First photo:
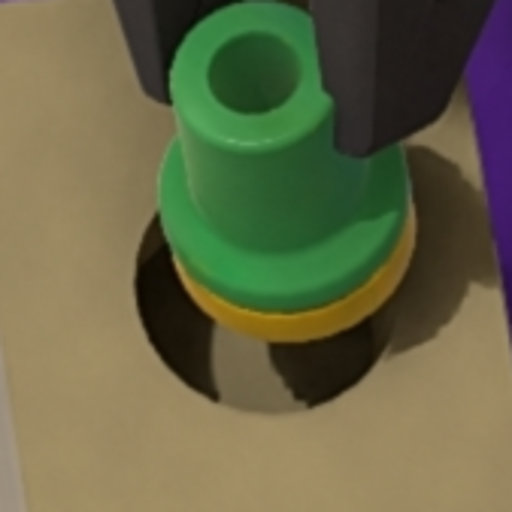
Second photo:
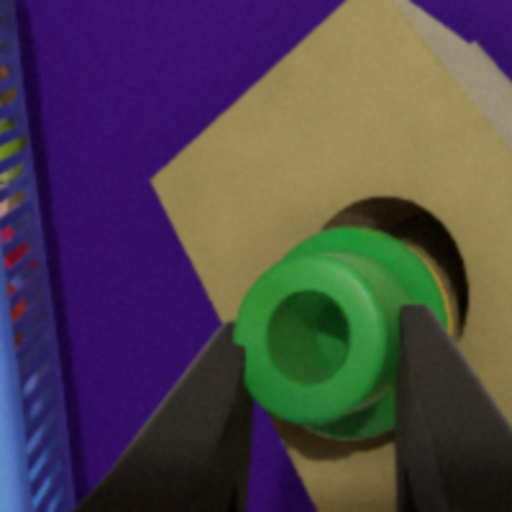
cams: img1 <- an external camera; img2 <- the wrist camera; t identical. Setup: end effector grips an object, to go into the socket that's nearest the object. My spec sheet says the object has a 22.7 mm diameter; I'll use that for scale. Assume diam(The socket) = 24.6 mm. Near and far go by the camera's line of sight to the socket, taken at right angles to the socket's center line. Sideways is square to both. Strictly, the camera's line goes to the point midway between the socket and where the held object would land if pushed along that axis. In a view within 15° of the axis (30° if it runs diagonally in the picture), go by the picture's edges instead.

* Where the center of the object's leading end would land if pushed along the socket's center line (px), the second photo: [378, 327]
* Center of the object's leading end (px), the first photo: [294, 234]
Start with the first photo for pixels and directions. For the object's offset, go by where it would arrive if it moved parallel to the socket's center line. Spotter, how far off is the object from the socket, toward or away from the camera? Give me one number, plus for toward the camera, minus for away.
-4.0 mm
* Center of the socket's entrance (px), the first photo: [267, 285]
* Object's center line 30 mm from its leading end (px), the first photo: [256, 78]
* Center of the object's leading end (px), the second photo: [363, 326]
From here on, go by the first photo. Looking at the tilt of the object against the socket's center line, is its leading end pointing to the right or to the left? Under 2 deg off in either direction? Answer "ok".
Right
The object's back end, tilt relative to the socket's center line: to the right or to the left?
Left
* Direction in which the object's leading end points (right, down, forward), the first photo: [0.12, 0.43, 0.89]
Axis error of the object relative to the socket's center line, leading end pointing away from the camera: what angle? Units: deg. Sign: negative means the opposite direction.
-4.7
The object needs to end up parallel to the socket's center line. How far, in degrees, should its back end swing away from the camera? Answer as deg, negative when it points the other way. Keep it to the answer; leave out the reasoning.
-4.7
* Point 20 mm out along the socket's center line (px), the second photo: [305, 286]
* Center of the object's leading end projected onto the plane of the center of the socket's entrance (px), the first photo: [288, 249]
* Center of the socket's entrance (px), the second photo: [379, 293]
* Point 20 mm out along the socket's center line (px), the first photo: [293, 219]
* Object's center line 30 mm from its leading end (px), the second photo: [310, 337]
